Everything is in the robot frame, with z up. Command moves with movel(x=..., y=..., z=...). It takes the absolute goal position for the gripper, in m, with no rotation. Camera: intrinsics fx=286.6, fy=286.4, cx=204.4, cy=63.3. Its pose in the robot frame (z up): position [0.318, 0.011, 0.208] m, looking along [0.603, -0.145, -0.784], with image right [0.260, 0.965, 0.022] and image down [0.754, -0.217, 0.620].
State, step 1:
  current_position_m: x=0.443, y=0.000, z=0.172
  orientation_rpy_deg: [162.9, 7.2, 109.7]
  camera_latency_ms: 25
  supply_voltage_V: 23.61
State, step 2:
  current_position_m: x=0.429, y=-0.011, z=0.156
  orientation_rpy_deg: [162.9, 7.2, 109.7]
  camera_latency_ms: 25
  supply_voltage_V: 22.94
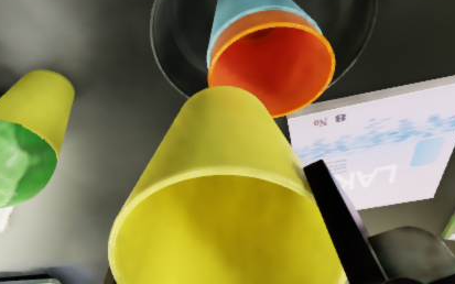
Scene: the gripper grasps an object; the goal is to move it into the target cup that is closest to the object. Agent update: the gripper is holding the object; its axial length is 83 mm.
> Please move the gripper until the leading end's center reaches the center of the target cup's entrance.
movel(x=0.419, y=0.023, z=0.133)
